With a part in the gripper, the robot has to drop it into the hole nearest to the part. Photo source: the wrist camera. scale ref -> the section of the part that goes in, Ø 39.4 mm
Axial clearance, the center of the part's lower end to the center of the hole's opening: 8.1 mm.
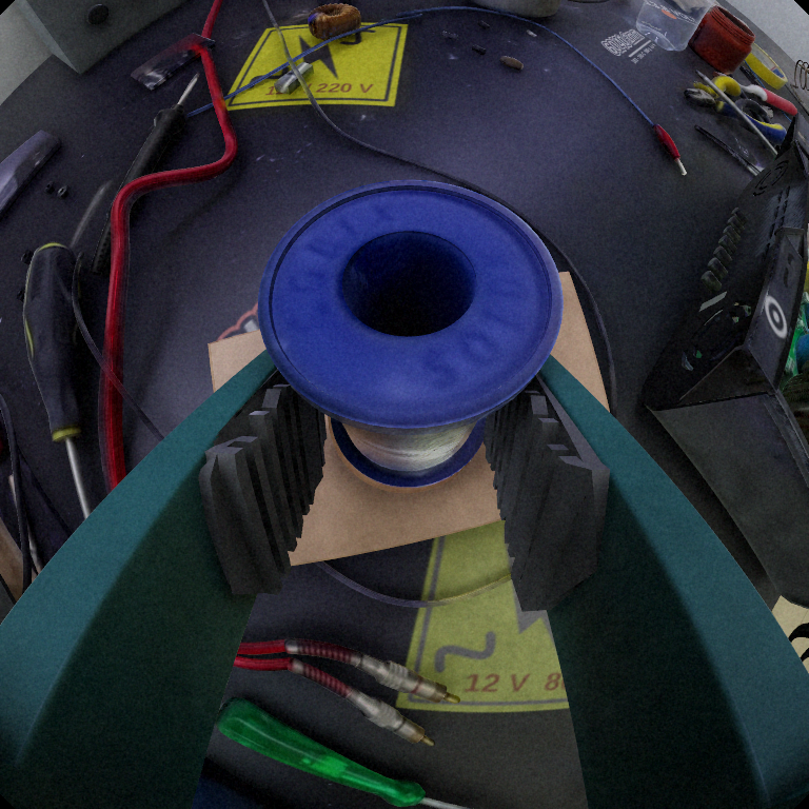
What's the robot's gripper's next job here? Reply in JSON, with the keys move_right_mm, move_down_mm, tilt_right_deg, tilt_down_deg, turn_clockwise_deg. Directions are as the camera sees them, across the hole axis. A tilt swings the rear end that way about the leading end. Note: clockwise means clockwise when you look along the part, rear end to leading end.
{"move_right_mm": -0.1, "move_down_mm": 0.1, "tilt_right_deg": 3, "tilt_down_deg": 14, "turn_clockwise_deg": 0}
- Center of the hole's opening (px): (407, 413)
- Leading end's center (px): (409, 410)
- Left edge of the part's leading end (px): (331, 411)
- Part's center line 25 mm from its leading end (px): (409, 366)
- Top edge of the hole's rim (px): (407, 335)
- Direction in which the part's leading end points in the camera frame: [0.02, 0.34, 0.94]
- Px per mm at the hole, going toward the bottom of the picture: 3.7
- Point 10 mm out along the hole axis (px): (409, 410)
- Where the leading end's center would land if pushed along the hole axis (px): (408, 413)
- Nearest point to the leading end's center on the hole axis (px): (409, 410)
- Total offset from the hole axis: 0.2 mm
